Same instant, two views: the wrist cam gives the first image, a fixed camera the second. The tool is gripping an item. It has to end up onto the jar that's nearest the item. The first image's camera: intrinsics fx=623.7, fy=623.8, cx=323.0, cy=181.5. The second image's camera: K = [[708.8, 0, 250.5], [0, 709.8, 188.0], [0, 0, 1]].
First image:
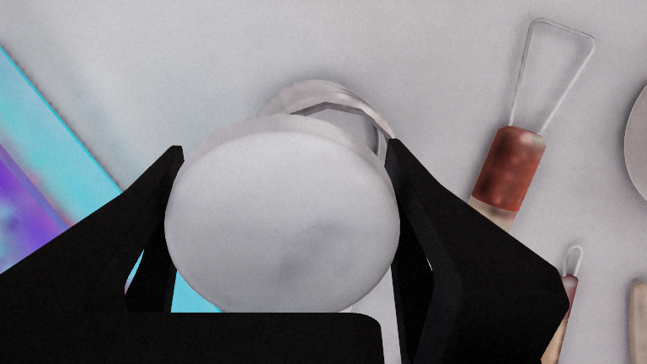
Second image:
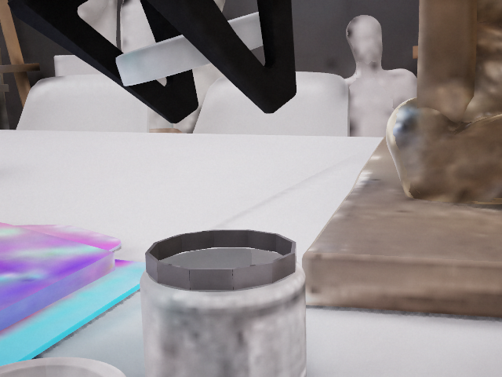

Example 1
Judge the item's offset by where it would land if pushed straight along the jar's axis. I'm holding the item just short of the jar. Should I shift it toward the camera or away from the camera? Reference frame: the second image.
I should shift it toward the camera.
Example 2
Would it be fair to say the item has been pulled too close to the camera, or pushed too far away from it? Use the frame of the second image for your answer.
pushed
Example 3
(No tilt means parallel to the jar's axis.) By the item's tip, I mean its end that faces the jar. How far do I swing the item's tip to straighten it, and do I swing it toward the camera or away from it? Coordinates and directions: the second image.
3°, toward the camera
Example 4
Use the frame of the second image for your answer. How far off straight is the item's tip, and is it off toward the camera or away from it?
3°, away from the camera
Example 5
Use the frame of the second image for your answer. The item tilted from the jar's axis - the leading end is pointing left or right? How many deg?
15° right
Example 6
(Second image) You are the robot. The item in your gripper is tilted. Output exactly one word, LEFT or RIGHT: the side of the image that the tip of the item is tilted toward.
RIGHT
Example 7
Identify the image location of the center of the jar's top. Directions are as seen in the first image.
[330, 176]
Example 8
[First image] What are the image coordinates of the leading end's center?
[283, 215]
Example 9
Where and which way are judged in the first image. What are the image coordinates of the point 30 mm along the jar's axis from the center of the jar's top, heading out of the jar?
[344, 201]
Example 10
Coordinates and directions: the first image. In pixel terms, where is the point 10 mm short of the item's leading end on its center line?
[283, 237]
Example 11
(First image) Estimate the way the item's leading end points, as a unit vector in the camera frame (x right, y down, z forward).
[-0.03, -0.53, 0.85]
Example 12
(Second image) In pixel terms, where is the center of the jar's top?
[221, 247]
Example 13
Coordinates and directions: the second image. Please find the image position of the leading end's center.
[201, 61]
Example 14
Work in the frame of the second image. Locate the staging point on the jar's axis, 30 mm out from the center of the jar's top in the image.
[218, 164]
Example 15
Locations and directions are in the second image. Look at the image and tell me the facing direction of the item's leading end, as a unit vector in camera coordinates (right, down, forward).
[0.29, 0.93, 0.24]
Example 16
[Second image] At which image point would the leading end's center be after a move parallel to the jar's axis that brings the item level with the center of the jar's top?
[208, 231]
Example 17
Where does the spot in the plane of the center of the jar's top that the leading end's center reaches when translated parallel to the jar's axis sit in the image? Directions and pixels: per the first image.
[269, 153]
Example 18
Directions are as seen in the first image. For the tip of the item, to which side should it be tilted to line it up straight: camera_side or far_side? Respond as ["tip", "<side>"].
["tip", "far_side"]
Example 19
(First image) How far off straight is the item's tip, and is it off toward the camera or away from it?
12°, toward the camera
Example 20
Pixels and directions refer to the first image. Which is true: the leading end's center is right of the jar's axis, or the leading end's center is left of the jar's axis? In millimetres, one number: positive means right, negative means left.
-18
